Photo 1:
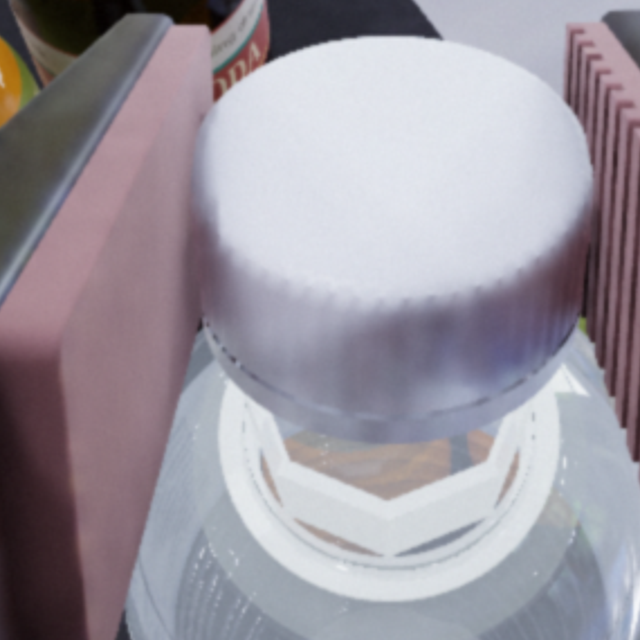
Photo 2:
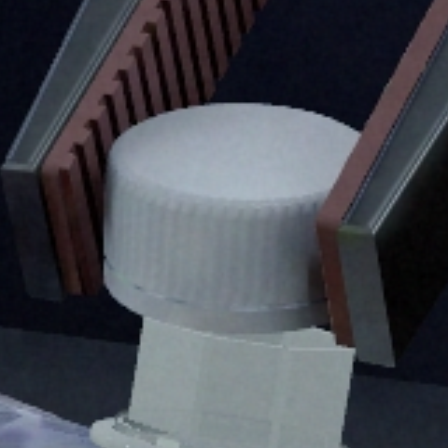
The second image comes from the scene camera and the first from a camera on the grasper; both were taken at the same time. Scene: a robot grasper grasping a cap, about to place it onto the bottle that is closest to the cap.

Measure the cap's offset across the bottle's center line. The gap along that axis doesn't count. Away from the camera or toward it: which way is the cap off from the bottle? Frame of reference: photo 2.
toward

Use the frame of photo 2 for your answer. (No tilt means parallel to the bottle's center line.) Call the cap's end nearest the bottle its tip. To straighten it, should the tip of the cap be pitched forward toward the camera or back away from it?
The tip should be pitched forward toward the camera.

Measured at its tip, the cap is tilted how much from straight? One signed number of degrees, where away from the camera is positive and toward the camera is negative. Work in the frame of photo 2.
+17.0°

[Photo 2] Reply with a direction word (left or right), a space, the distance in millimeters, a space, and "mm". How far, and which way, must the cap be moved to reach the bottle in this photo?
right 1.7 mm

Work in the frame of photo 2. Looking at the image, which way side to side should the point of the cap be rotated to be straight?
Left

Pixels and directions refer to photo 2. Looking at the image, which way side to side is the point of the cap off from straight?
Right
